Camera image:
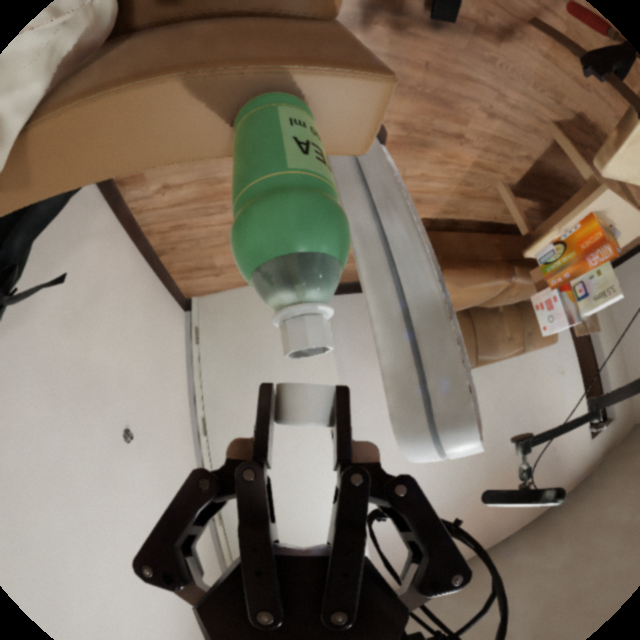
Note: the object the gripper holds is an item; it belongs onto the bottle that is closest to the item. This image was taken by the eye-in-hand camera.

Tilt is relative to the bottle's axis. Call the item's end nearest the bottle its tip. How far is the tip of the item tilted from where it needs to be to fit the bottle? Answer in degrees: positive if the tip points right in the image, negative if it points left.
+12°

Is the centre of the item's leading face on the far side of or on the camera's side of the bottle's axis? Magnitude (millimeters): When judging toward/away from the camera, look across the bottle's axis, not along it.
Can't tell exactly from this view: probably between 5.0 mm to the camera's side and 5.0 mm to the far side. I'd look again from closer, or from another side.

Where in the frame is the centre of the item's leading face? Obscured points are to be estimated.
[307, 386]

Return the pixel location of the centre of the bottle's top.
[309, 352]

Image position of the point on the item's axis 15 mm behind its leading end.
[305, 417]

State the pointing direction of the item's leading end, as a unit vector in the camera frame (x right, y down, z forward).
[0.04, -0.94, 0.33]

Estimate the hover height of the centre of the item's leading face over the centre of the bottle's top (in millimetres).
16.2 mm

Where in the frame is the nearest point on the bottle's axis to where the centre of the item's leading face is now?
[314, 385]

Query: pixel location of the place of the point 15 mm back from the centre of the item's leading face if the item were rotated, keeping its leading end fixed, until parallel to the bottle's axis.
[311, 416]

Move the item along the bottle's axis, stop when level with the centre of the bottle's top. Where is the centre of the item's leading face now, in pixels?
[302, 354]
